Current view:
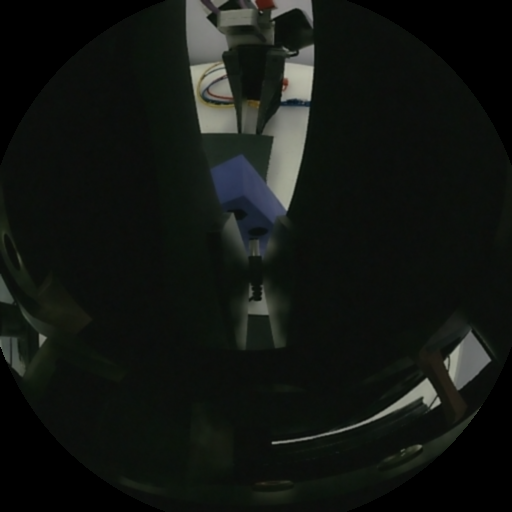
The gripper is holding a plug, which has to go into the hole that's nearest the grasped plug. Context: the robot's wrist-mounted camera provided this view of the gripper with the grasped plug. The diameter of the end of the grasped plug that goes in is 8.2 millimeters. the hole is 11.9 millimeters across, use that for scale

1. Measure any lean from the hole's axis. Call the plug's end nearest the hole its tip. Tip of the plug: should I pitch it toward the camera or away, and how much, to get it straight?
Away, 17.8°
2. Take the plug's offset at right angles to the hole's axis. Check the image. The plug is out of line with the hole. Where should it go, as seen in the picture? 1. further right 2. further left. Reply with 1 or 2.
1
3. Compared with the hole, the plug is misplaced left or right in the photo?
Left
